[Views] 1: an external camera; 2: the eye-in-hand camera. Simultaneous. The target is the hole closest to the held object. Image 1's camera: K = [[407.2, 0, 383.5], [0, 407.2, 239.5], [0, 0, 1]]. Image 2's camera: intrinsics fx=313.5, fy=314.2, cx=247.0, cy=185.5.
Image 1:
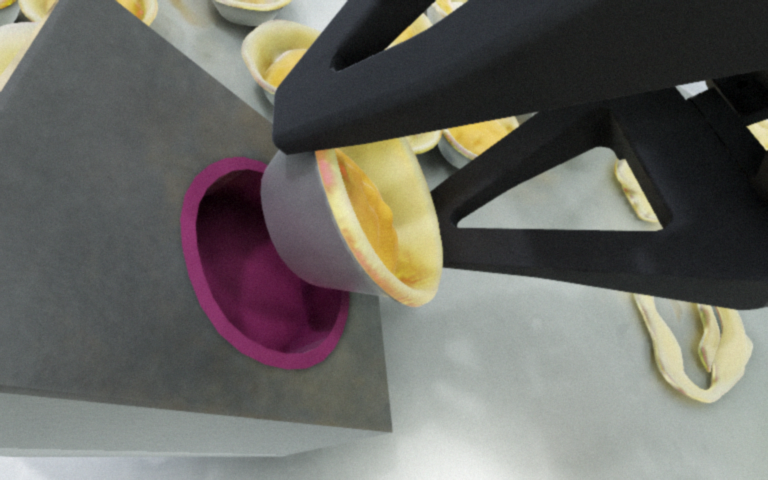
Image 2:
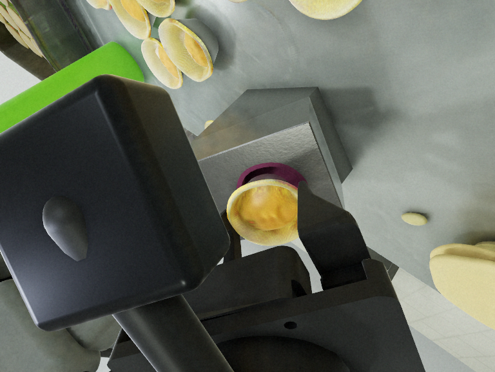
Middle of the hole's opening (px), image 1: (280, 256)
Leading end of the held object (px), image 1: (302, 222)
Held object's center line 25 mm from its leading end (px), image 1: (396, 183)
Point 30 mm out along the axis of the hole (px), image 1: (385, 203)
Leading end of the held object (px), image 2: (268, 192)
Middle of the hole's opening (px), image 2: (272, 193)
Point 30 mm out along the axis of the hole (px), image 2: (268, 224)
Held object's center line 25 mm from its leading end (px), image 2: (268, 217)
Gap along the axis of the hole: 6.8 mm
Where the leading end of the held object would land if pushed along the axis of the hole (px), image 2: (269, 186)
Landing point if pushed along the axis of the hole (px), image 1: (282, 234)
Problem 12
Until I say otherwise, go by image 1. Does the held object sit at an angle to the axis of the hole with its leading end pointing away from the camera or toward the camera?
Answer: Toward
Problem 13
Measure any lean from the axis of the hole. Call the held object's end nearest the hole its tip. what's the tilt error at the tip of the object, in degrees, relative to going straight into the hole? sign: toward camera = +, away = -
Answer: +4.3°
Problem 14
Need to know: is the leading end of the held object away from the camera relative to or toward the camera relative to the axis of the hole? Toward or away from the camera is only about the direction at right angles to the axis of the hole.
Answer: Away
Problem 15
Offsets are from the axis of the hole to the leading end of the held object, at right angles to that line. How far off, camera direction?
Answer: 4.7 mm too far from the camera.
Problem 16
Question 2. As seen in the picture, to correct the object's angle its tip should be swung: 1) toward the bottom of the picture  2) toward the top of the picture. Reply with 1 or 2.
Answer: 1
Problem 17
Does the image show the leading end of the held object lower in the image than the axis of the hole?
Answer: No
